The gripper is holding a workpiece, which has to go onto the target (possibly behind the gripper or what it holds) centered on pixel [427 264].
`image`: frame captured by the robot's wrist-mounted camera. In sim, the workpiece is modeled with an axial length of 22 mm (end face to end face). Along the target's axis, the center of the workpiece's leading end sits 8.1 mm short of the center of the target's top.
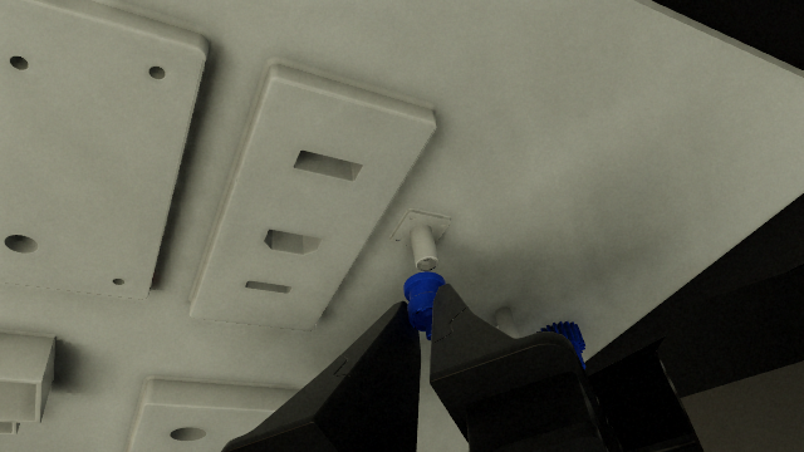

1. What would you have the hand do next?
Swing the workpiece's back end 7 degrees away from the camera, pivoting on its leading end. Move the workpiece 2.4 mm right. Then slide it straight on.
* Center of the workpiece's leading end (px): [424, 285]
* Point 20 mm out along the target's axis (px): [437, 313]
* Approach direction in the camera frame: [-0.13, -0.75, 0.65]
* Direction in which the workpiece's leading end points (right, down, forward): [-0.08, -0.68, 0.73]
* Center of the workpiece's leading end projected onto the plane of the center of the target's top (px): [420, 266]
